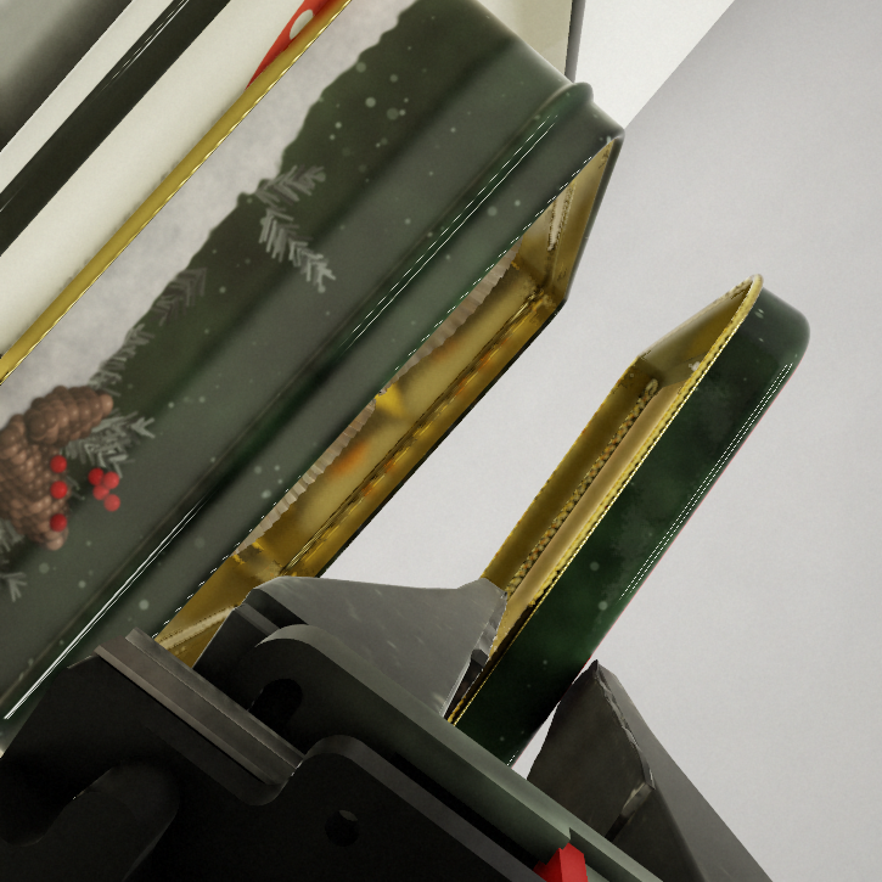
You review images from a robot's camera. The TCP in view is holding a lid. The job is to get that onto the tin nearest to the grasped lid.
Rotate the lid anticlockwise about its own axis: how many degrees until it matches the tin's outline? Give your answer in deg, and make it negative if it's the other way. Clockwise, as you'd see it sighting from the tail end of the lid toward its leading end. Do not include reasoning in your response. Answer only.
-2.3
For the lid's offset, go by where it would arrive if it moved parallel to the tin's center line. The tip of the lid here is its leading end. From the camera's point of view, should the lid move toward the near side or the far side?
Toward the near side.
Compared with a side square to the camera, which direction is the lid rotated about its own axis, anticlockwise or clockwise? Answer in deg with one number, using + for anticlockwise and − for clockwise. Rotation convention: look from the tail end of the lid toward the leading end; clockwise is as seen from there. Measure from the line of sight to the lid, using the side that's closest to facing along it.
8.6
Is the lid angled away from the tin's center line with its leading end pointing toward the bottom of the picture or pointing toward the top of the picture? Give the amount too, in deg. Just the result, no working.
down, 6.9°
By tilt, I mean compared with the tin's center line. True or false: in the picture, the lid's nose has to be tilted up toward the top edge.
True
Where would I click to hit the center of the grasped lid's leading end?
[510, 561]
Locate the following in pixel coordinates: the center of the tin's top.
[395, 455]
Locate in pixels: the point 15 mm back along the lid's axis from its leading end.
[551, 590]
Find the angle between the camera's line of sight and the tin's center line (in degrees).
83.0°
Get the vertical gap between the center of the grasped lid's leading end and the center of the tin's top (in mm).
46.2 mm
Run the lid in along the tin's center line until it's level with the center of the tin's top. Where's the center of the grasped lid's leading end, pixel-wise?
[399, 458]
